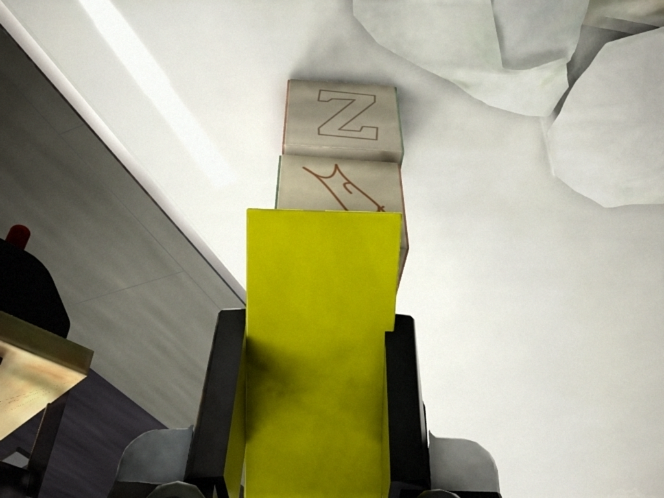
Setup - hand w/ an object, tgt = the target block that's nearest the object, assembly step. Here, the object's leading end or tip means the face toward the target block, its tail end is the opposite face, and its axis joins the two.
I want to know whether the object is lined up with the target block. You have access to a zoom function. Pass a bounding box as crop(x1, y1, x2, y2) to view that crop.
crop(110, 88, 520, 498)
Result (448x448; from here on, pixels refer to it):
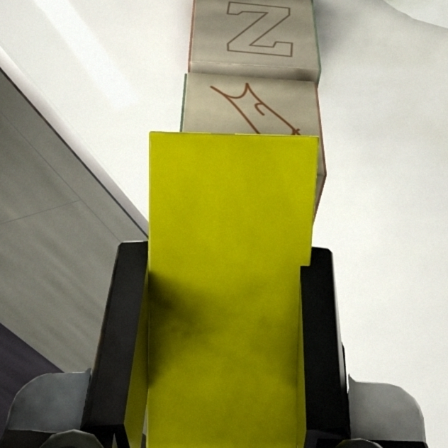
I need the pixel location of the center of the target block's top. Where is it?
[245, 216]
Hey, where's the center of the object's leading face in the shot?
[229, 257]
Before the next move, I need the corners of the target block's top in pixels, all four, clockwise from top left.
[175, 164], [328, 174], [305, 261], [172, 253]
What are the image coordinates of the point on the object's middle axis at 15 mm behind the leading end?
[227, 314]
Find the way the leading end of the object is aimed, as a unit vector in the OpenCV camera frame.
[0.01, -0.61, 0.79]
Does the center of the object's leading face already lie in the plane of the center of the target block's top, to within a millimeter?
no
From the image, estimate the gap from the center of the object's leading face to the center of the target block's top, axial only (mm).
12.6
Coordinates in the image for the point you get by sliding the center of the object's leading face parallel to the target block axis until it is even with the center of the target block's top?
[230, 209]
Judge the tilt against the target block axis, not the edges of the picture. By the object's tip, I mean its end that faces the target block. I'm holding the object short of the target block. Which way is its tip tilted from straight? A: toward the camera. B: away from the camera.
B
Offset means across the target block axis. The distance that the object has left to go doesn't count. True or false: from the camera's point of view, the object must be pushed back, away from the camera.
True
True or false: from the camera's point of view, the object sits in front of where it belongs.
True
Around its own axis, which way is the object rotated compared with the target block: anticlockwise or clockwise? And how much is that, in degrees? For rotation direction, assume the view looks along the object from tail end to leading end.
3 degrees anticlockwise
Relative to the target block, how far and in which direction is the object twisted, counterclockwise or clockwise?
It's twisted 3° counterclockwise.
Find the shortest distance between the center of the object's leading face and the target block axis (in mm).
3.9
